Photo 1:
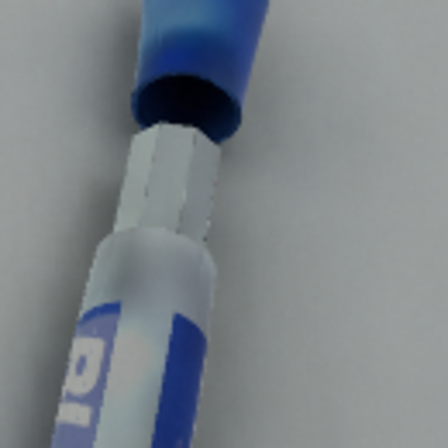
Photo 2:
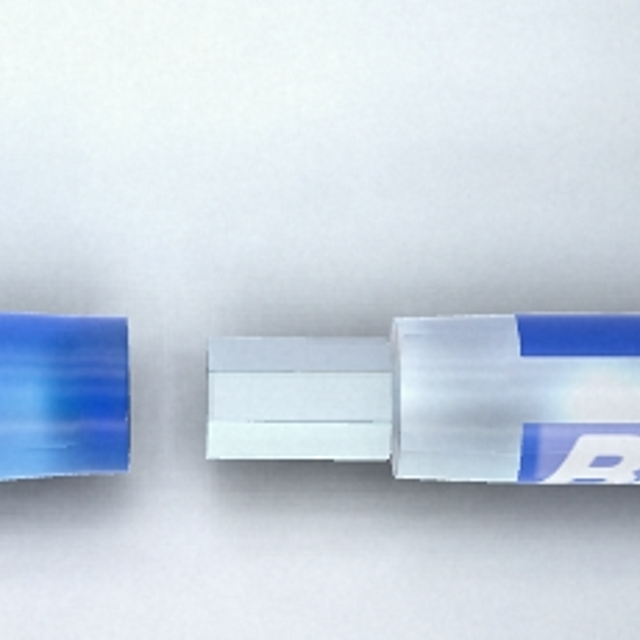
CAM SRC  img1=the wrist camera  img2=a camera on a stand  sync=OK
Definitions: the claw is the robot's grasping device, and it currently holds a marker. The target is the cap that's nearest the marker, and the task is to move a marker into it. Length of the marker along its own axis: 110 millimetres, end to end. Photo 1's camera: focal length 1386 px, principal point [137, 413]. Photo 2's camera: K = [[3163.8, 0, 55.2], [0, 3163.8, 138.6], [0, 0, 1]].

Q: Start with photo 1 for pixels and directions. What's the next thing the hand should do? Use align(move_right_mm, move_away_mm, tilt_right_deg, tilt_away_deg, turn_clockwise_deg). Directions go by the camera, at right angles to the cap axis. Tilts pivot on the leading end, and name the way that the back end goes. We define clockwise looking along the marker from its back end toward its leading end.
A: align(0.4, -0.2, 0, 0, 0)
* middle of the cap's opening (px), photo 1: [186, 111]
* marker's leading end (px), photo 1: [175, 154]
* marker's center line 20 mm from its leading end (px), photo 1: [153, 271]
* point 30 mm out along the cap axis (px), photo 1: [156, 284]
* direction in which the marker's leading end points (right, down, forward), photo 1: [0.16, -0.86, 0.49]
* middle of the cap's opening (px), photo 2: [128, 394]
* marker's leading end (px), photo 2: [206, 398]
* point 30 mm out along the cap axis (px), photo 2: [427, 392]
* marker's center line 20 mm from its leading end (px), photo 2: [406, 398]
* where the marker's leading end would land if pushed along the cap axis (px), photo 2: [128, 398]
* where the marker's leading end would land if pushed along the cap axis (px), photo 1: [183, 111]
